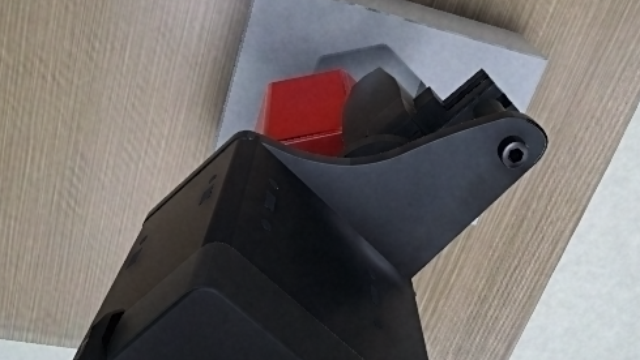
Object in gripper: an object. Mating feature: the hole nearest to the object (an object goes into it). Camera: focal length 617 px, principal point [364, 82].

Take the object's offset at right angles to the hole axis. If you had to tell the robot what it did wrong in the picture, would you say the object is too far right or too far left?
I'd say it's too far left.

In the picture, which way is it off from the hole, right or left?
left

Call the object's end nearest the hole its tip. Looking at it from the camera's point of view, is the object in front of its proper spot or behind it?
front

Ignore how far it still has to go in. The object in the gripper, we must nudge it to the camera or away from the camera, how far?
Away from the camera, 3.8 mm.

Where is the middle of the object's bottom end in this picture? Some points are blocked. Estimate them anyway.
[320, 132]

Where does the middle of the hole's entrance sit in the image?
[363, 102]

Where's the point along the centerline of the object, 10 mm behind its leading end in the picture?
[321, 147]

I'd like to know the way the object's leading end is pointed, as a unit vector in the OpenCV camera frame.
[-0.11, -0.37, 0.92]

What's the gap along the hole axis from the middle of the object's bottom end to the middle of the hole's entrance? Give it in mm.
24.9 mm

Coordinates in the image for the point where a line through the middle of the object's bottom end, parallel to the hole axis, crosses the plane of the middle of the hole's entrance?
[317, 100]

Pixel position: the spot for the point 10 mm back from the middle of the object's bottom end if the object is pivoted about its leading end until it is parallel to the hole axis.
[321, 148]
